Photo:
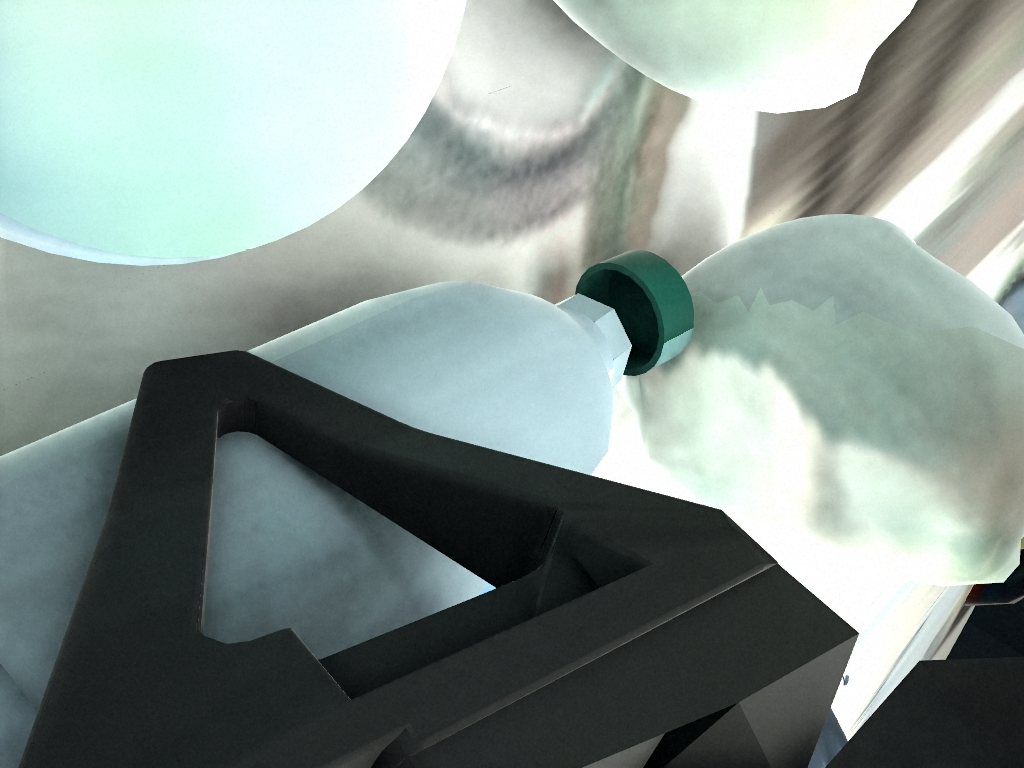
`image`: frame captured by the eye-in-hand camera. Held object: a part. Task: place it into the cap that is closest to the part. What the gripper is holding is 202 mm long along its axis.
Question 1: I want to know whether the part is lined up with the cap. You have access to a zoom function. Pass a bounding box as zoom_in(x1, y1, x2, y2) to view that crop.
zoom_in(220, 170, 680, 630)
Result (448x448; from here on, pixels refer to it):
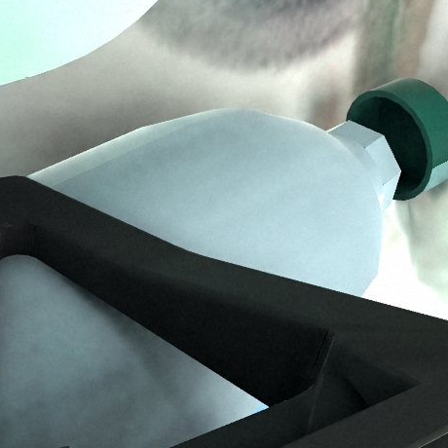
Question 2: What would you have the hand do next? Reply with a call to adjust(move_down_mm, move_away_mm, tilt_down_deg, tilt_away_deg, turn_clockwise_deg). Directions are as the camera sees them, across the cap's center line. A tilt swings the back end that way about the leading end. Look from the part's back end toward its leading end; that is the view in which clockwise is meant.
adjust(-1.8, -2.9, -5, 16, 0)
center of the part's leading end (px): (355, 168)
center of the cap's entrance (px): (386, 146)
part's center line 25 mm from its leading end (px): (311, 200)
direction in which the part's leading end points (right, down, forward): [0.53, -0.37, 0.76]
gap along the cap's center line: 11.9 mm
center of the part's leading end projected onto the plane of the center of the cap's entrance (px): (383, 155)
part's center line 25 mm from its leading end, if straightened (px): (290, 199)
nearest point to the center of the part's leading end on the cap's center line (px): (358, 160)
